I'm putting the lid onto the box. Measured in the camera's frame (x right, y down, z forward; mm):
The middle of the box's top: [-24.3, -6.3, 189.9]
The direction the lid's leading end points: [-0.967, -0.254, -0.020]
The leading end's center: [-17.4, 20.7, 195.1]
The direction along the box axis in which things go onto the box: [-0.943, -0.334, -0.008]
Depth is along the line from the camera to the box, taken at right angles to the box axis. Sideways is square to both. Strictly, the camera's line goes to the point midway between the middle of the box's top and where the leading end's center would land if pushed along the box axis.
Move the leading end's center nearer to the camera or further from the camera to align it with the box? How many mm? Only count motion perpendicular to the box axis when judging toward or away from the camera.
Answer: Nearer, 6.7 mm

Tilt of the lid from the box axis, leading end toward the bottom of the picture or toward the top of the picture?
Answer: Down

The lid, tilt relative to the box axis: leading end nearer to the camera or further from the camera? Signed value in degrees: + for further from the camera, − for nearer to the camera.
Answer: 0

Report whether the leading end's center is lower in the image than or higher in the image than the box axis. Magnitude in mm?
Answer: Lower, 22.7 mm
